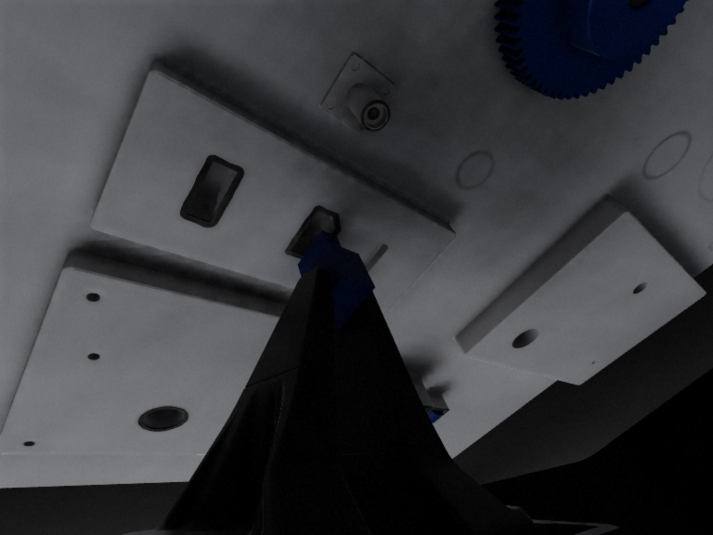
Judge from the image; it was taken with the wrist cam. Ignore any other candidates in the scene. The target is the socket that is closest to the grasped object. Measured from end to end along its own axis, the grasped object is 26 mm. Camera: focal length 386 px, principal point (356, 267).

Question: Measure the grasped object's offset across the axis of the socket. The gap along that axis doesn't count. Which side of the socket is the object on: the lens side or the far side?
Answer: the far side
